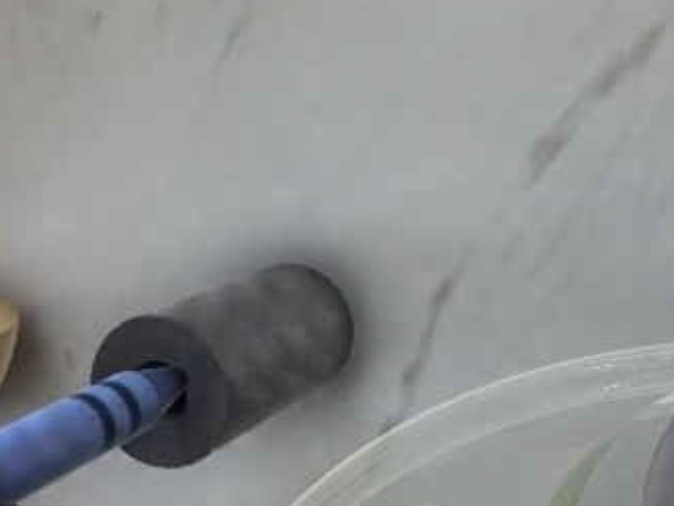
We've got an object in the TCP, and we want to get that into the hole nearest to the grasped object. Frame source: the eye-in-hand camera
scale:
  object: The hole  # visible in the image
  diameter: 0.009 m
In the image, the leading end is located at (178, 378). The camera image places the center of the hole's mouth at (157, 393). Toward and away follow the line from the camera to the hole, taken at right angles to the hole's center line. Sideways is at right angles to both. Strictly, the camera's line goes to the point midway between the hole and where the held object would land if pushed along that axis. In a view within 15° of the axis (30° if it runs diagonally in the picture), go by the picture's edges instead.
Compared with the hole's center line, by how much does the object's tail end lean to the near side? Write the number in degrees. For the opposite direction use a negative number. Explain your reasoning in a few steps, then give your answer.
Leading end at (178, 378)
30 mm back along its center line: (54, 442)
If it were straight, that would be at (55, 437)
The difference has a component of 2.9 px to the far side
At about 7.15 px/mm, that's 2.9 / 7.15 = 0.4 mm
Its tail end leans asin(0.4 / 30) = 1° that way, so its leading end points to the near side
Answer: -1
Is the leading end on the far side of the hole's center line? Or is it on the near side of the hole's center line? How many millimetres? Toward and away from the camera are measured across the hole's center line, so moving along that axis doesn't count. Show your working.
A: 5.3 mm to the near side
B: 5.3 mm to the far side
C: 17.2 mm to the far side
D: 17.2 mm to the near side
Leading end at (178, 378), hole at (157, 393)
Gap along the axis ≈ 2.3 mm
Pushed straight in, it lands at (185, 374)
Its miss has a component of 33.8 px to the near side
Scale that way ≈ 6.42 px/mm
Offset = 33.8 / 6.42 = 5.3 mm
Answer: A
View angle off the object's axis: 31°
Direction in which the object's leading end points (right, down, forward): [0.53, -0.22, 0.82]
